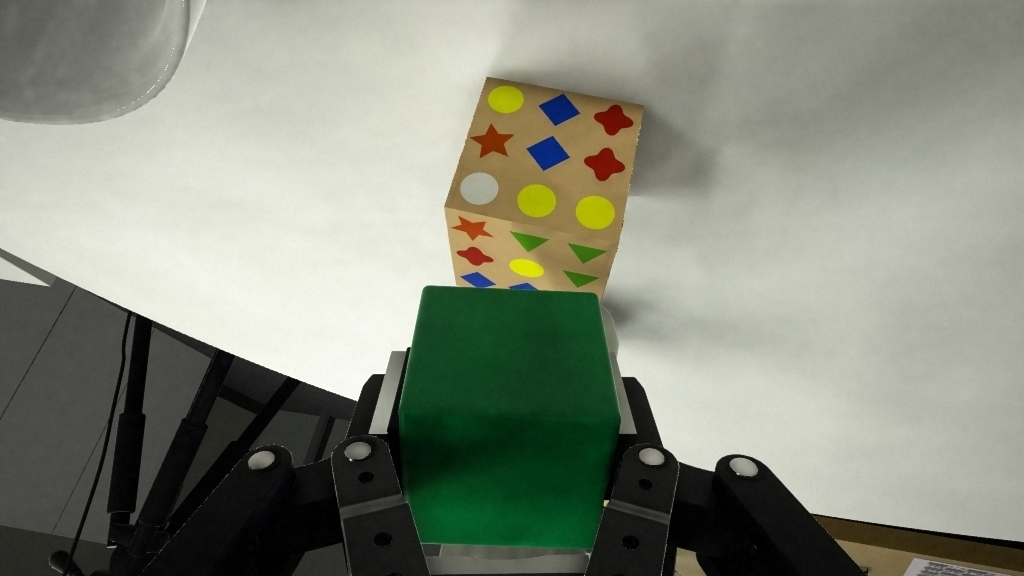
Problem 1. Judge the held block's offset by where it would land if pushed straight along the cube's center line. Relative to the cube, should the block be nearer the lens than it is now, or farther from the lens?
Farther
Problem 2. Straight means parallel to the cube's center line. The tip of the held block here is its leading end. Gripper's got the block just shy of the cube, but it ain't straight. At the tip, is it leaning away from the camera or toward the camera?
Away
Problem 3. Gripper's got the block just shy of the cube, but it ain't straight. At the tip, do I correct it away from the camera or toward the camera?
Toward
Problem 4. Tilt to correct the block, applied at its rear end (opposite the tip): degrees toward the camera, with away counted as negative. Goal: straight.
-31°
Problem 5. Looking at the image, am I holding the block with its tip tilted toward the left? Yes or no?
Yes
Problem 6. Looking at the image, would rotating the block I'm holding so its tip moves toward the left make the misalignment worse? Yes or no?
Yes
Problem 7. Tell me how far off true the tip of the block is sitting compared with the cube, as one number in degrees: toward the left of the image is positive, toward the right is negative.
9°
